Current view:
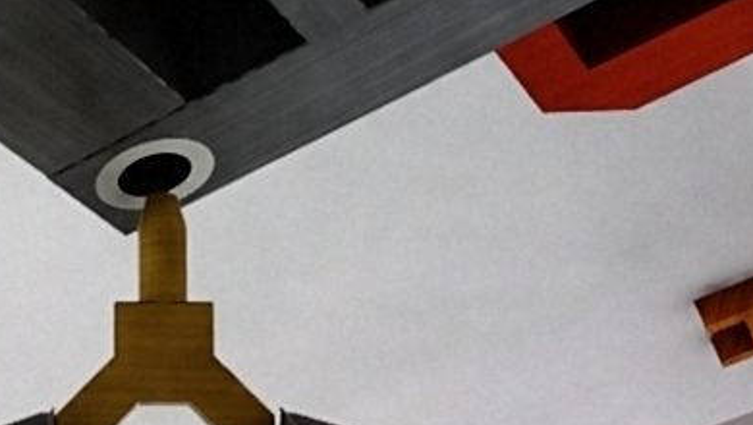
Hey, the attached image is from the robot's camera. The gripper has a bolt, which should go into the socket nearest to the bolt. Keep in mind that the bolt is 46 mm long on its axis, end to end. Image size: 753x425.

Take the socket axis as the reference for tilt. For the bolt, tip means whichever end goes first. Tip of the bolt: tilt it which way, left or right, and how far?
15.4° to the left
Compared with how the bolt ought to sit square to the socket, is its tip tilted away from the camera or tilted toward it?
Toward it
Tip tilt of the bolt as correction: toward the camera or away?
As correction, the tip should be tilted 19.5° away from the camera.
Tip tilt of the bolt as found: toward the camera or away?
As found, the tip is tilted 19.5° toward the camera.
